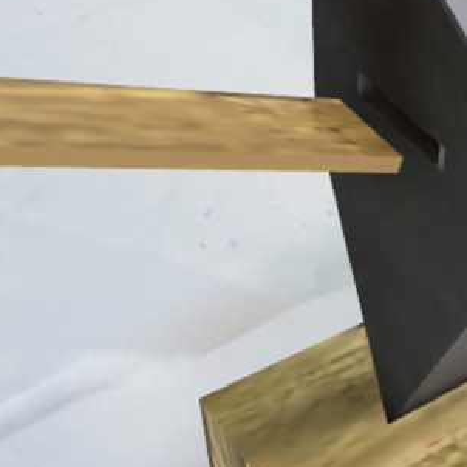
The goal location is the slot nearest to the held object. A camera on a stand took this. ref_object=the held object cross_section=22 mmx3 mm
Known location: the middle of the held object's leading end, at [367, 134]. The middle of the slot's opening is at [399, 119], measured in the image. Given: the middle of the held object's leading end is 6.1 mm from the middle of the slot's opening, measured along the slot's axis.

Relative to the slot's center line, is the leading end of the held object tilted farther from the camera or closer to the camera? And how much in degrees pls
12° farther
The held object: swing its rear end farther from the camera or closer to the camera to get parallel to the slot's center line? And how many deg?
12° farther
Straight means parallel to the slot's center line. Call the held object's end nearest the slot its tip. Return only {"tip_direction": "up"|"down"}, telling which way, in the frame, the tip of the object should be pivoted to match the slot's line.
{"tip_direction": "up"}
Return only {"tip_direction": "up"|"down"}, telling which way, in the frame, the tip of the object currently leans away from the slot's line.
{"tip_direction": "down"}
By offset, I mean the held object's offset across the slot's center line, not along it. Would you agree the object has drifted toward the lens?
No
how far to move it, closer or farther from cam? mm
closer, 1.7 mm
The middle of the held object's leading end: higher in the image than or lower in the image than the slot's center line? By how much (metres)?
0.0005 m lower
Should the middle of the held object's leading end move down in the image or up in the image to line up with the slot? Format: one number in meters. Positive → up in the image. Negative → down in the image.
0.0005
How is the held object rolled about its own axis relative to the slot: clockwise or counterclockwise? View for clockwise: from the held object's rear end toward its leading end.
Counterclockwise
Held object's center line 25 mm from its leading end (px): [242, 129]
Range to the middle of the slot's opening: 19.1 cm
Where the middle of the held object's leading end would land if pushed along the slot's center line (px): [396, 123]
